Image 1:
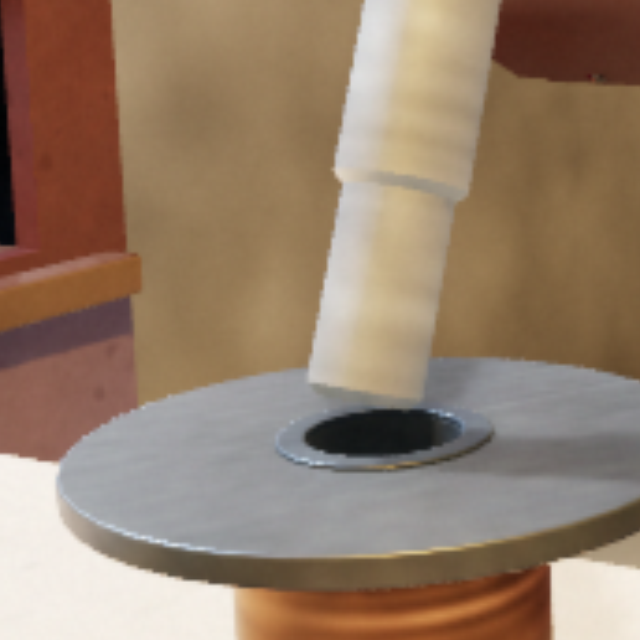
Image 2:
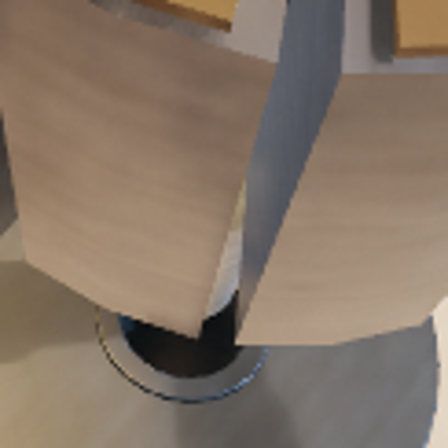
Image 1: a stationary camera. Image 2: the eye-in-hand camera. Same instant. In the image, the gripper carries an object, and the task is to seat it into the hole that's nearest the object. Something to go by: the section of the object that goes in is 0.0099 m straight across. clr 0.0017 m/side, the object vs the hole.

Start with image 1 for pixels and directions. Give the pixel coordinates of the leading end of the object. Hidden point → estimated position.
(362, 402)
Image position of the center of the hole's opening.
(384, 431)
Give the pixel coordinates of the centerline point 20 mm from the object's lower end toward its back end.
(403, 171)
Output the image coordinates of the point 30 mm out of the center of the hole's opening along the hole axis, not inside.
(366, 86)
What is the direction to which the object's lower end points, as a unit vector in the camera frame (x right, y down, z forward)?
[-0.16, 0.97, -0.20]
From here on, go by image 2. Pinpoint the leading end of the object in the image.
(190, 274)
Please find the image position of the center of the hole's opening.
(184, 316)
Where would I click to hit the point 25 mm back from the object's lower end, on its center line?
(205, 208)
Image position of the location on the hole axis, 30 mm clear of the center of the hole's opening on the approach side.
(229, 146)
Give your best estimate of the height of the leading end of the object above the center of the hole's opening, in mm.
3.4
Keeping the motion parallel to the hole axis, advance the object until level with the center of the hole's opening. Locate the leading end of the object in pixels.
(186, 291)
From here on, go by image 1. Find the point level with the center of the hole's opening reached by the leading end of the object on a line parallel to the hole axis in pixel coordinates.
(364, 441)
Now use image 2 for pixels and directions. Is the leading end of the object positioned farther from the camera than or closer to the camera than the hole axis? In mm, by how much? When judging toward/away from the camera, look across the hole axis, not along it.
3.0 mm farther
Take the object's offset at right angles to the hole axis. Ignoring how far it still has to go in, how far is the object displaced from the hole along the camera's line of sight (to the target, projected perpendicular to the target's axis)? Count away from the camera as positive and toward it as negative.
+3.0 mm
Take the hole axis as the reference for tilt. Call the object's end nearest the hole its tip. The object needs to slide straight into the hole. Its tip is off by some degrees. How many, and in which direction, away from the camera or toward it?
19 degrees, away from the camera.
